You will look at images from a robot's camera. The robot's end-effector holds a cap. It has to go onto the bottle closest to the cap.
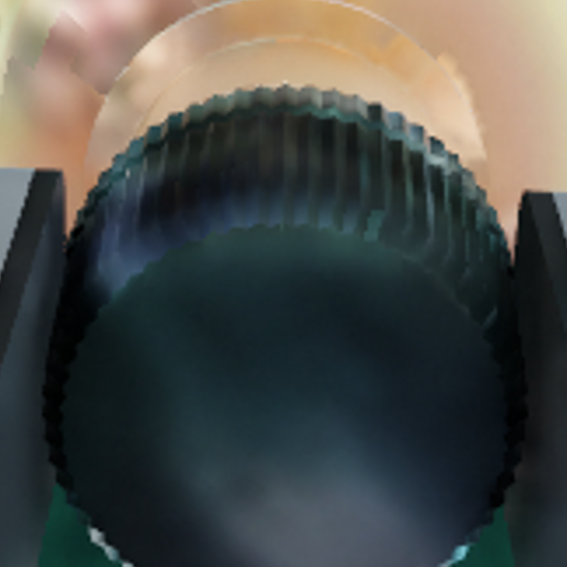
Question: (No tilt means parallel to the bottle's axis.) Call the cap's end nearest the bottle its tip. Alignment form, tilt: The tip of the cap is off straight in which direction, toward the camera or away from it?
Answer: The tip is off straight by 10° toward the camera.
